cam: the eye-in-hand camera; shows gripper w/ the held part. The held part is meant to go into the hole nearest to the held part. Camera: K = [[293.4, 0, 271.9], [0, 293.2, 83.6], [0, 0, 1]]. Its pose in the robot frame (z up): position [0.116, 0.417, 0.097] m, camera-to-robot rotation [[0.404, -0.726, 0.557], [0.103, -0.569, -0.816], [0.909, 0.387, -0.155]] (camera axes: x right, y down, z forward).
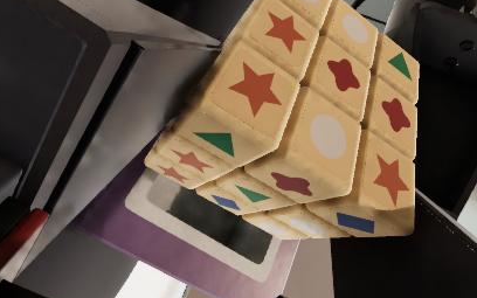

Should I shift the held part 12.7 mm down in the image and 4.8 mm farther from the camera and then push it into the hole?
No. Swing the held part's rear end 9° down in the image and 4° farther from the camera, pivoting on its leading end. Then make that move, and push it straight in.
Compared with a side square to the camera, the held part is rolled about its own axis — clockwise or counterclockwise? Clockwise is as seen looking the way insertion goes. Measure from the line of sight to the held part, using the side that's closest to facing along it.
Counterclockwise
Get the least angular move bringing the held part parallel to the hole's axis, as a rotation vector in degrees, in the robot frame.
[9, -2, 4]
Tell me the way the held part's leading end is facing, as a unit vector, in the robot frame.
[-0.08, -0.91, -0.41]
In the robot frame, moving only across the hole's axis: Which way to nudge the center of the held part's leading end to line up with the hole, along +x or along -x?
-x
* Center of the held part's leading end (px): (246, 136)
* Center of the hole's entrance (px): (240, 168)
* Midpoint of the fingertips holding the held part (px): (281, 97)
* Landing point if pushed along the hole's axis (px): (227, 141)
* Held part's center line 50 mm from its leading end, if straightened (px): (339, 113)
